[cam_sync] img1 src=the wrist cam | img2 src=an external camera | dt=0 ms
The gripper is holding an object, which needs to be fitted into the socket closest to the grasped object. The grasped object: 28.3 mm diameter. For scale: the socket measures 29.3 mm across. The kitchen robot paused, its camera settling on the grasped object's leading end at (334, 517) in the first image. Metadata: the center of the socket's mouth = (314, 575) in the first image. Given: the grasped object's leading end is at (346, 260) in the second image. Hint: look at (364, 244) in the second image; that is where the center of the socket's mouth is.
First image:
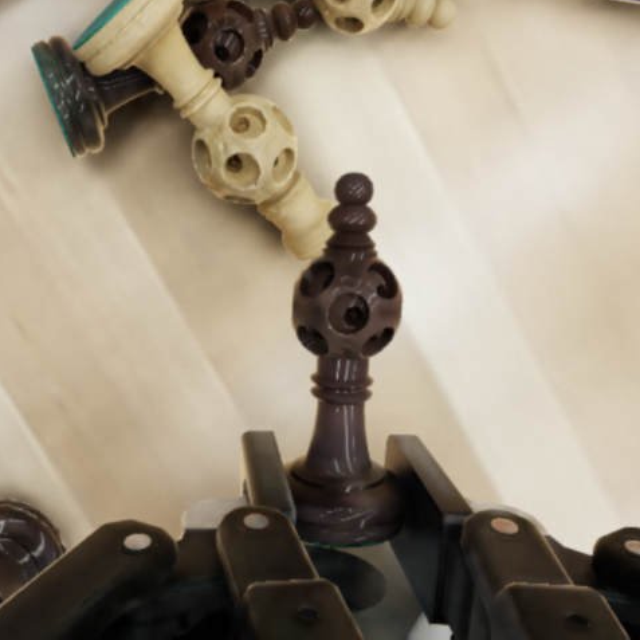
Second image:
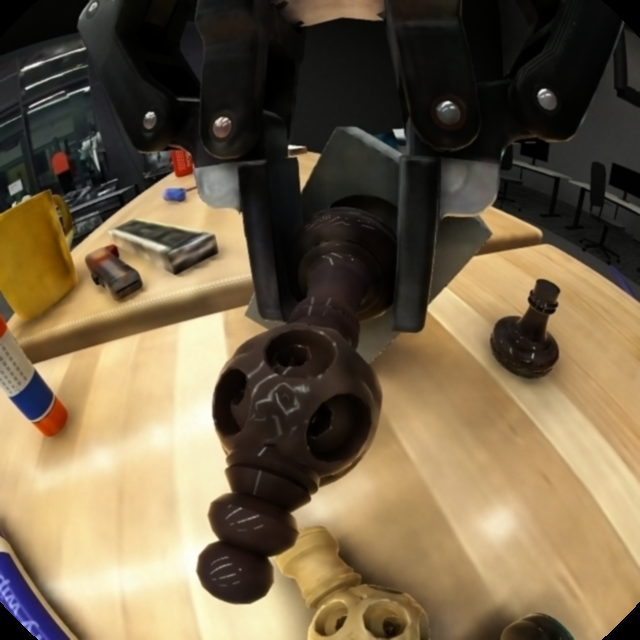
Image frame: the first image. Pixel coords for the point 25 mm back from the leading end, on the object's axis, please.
(339, 398)

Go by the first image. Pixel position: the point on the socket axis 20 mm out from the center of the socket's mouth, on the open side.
(323, 483)

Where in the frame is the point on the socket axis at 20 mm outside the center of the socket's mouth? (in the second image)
(353, 277)

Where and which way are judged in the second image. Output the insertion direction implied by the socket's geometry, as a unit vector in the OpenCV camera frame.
[0.26, -0.60, 0.76]

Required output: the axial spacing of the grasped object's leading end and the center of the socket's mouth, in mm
13

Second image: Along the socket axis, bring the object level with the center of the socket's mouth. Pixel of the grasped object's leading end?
(354, 241)

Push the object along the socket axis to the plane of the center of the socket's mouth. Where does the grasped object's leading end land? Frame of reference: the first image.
(328, 578)

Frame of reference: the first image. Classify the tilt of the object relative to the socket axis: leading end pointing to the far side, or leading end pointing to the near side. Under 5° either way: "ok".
ok

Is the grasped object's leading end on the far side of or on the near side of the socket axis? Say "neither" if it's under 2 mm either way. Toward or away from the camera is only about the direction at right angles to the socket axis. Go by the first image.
neither

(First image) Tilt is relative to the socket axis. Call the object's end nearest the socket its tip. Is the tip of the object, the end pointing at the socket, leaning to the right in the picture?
Yes

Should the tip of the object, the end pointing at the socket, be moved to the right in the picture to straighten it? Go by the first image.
No

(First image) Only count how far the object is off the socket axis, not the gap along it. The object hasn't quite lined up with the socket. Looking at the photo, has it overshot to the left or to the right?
It has overshot to the right.
